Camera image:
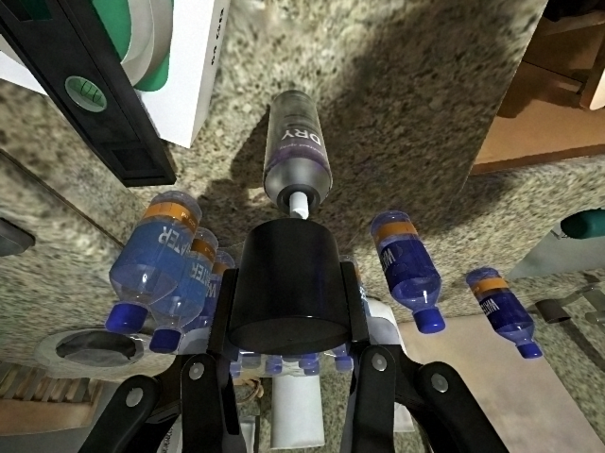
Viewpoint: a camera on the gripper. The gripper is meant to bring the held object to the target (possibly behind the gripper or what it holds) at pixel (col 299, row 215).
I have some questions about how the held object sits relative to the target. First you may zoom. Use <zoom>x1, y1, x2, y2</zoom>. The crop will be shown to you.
<zoom>230, 180, 370, 320</zoom>
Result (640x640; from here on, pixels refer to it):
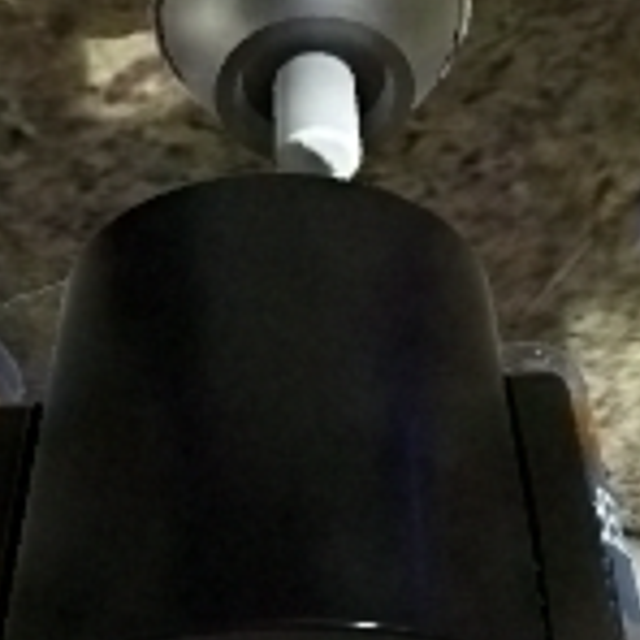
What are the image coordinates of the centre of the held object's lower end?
(279, 319)
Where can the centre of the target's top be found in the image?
(319, 163)
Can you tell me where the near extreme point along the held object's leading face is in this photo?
(269, 171)
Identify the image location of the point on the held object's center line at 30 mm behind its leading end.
(279, 556)
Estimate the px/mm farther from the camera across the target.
5.0
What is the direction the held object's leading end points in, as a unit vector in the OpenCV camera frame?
[-0.04, -0.74, 0.67]
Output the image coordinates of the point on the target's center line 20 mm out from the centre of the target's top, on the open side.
(325, 275)
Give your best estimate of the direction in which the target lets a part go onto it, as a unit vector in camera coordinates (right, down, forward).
[-0.05, -0.74, 0.67]
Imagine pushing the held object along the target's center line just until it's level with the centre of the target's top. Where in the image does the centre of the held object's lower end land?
(276, 159)
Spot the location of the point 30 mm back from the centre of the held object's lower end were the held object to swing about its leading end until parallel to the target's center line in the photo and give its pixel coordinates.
(284, 556)
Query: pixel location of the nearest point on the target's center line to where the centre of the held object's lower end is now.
(328, 322)
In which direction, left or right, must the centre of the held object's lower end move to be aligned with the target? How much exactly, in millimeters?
right, 6.0 mm
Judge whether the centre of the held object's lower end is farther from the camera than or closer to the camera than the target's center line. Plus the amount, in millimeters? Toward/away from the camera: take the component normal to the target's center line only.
closer, 1.1 mm
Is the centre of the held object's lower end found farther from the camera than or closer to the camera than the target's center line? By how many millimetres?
closer, 1.1 mm
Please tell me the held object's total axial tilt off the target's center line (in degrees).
1 degree
